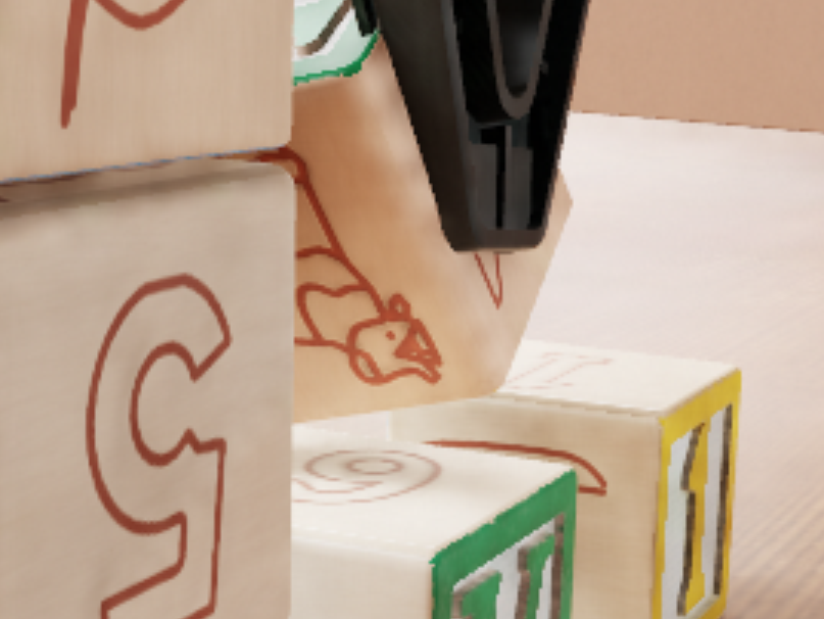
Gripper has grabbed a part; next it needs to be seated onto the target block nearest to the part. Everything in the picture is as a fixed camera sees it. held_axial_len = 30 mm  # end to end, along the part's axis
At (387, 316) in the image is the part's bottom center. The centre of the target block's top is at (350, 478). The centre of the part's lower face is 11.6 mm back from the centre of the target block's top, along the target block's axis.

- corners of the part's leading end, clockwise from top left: (292, 248), (579, 197), (503, 398), (179, 444)
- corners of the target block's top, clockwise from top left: (87, 497), (281, 419), (583, 462), (436, 553)
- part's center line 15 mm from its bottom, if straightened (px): (391, 144)
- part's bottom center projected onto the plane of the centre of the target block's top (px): (384, 444)

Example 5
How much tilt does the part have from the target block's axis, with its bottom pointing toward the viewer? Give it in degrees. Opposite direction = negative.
-20

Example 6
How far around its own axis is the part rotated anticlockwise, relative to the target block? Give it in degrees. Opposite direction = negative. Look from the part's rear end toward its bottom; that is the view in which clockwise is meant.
+6

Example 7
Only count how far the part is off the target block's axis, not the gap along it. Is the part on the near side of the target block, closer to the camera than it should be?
No

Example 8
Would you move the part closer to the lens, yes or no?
Yes

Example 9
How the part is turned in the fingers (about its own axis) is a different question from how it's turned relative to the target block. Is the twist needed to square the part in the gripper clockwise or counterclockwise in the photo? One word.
clockwise

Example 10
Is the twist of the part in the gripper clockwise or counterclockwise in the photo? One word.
counterclockwise

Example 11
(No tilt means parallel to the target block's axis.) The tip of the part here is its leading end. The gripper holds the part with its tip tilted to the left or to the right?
The tip is tilted to the right.

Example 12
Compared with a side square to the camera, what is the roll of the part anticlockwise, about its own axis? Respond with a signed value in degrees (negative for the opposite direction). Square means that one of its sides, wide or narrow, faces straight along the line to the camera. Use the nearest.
-30
